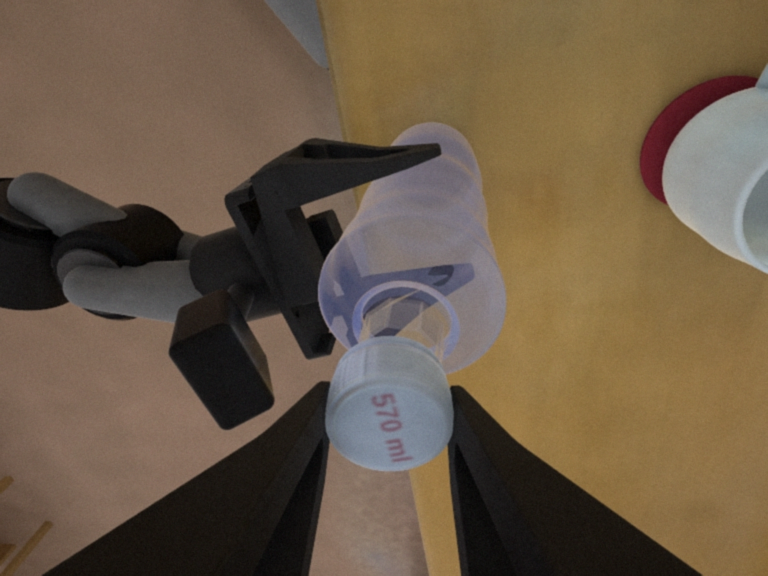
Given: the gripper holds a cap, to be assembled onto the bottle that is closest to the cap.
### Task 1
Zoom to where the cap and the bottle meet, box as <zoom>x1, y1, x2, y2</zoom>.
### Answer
<zoom>280, 270, 490, 480</zoom>
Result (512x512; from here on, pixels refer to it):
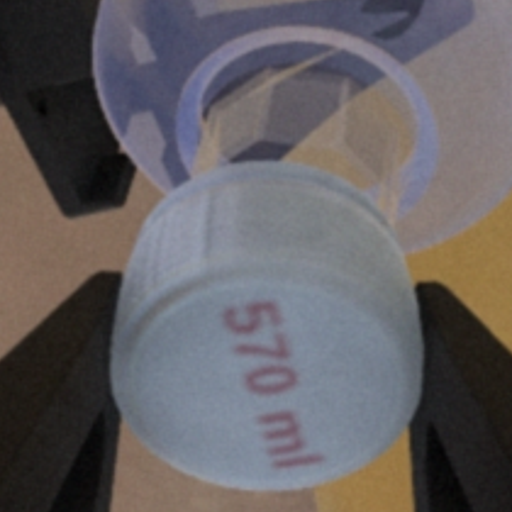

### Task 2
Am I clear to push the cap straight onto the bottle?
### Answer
Not yet. Swing the cap's rear end 6° to the left and 4° away from the viewer, pivoting on its leading end. Move the cap 1.7 mm to the right. Then slide it straight on.
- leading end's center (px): x=267, y=270
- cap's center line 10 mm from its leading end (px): x=266, y=330
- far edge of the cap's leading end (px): x=251, y=370
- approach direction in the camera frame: [0.13, -0.50, 0.86]
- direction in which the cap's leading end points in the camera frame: [0.02, -0.46, 0.89]
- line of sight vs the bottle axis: 40°
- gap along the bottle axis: 9.5 mm
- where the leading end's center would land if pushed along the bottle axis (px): x=276, y=219
